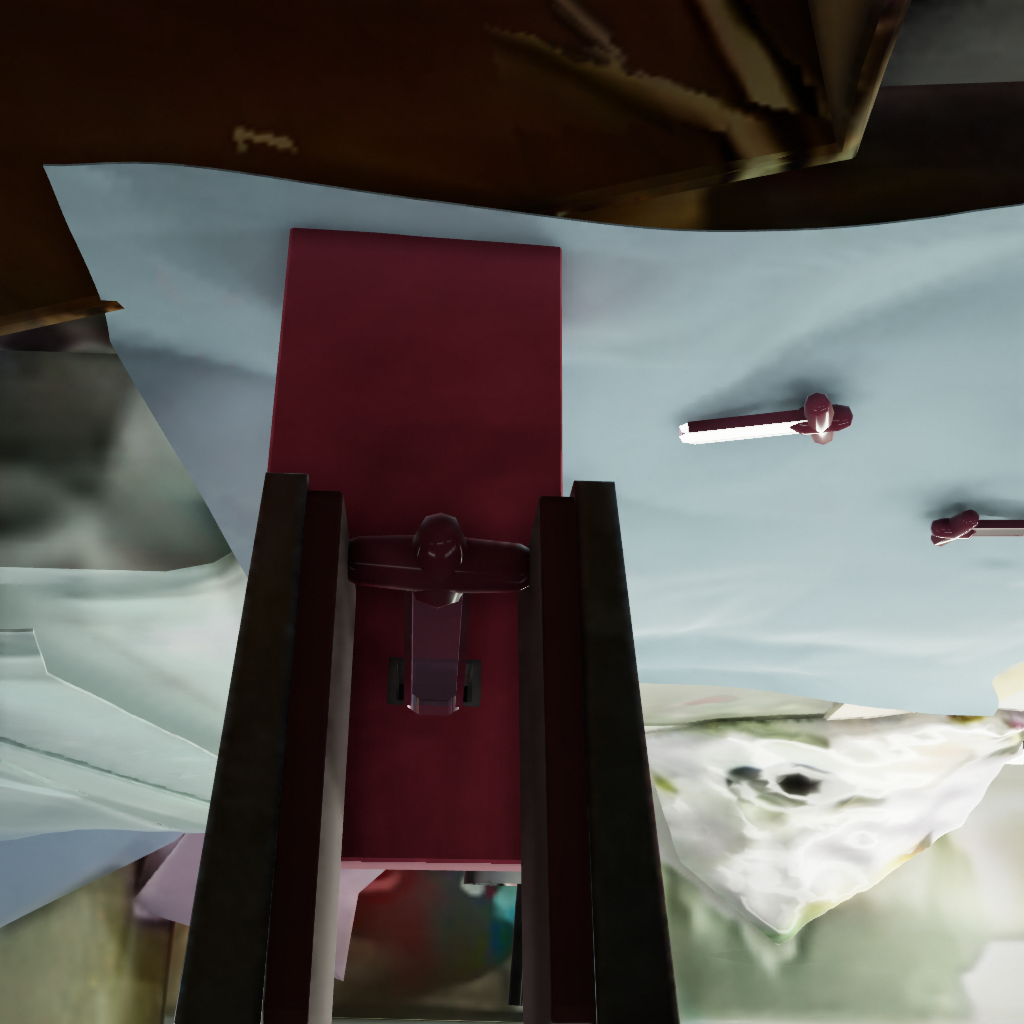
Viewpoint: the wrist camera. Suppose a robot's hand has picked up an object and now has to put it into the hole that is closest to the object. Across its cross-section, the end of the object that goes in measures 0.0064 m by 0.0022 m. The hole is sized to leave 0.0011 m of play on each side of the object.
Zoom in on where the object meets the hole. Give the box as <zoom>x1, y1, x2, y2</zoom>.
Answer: <zoom>290, 530, 560, 800</zoom>
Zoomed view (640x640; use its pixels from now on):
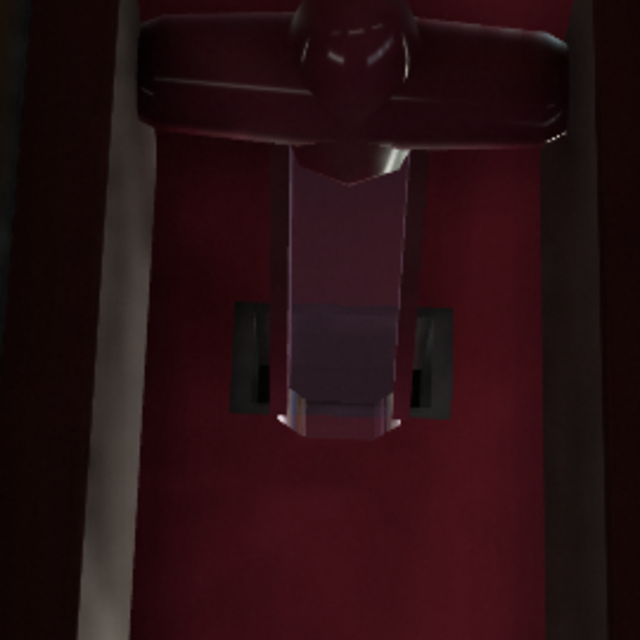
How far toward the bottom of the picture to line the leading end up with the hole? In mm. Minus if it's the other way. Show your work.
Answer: Leading end at (339, 420), hole at (342, 360)
Gap along the axis ≈ 1.7 mm
Pushed straight in, it lands at (339, 426)
Its miss has a component of 66.4 px toward the bottom of the picture
Scale that way ≈ 20.93 px/mm
Offset = 66.4 / 20.93 = 3.2 mm
Answer: -3.2
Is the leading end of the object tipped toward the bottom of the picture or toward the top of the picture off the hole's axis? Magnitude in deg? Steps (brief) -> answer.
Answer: Leading end at (339, 420)
20 mm back along its center line: (349, 164)
If it were straight, that would be at (347, 334)
The difference has a component of 177.2 px toward the top of the picture
At about 24.28 px/mm, that's 177.2 / 24.28 = 7.3 mm
Its tail end leans asin(7.3 / 20) = 21° that way, so its leading end points toward the bottom of the picture
Answer: 21 degrees down
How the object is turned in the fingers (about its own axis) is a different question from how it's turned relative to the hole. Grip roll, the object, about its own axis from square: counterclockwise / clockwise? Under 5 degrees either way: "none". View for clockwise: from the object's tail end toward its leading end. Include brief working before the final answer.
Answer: Across its leading end, its midline runs from (279, 417) to (399, 422)
Square in the fingers, that would run from (279, 419) to (399, 421)
So it's rolled about 2° clockwise
Answer: none
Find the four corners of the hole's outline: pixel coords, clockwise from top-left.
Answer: (254, 312), (433, 317), (430, 408), (250, 403)
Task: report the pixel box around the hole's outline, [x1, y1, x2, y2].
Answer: [250, 312, 433, 408]
